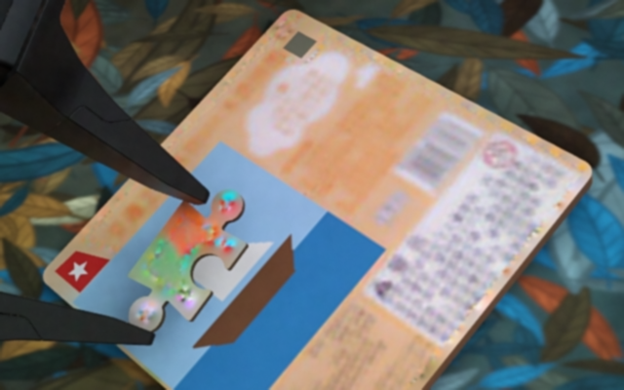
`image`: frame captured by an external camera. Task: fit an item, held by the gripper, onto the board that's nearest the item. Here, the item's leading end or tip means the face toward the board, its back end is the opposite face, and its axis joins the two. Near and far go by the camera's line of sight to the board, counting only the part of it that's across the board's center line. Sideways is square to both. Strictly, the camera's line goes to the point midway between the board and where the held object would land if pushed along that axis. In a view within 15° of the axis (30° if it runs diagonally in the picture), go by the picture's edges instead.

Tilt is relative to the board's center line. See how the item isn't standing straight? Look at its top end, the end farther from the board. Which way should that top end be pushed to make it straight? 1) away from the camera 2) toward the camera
1
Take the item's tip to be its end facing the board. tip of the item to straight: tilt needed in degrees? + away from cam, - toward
-12°
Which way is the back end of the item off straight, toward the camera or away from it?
Toward the camera, by 12°.
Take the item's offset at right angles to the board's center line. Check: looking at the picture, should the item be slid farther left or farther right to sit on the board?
Farther right
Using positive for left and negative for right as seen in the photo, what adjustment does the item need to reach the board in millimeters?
-37 mm
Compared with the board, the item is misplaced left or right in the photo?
Left
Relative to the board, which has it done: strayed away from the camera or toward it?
toward
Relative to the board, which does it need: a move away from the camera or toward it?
away
